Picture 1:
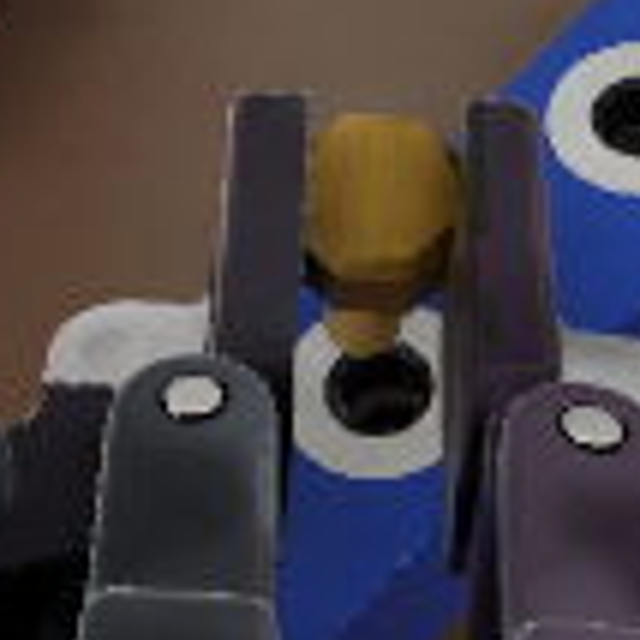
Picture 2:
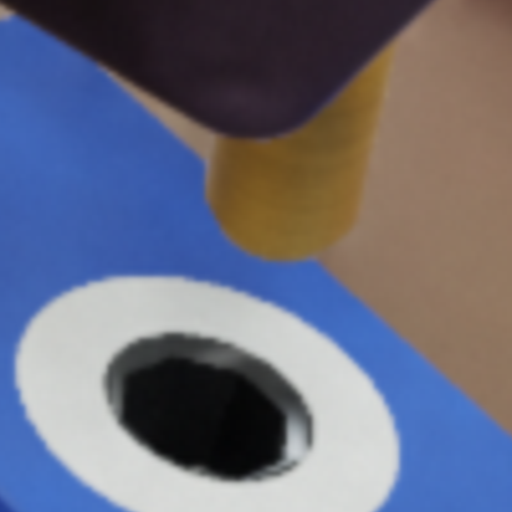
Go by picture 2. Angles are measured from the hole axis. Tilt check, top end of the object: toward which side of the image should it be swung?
Right

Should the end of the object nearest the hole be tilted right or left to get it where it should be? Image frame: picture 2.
left

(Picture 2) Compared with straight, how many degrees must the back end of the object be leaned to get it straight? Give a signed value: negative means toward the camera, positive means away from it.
+10.9°

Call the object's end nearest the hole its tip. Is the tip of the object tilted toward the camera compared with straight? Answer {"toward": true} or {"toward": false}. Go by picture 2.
{"toward": false}
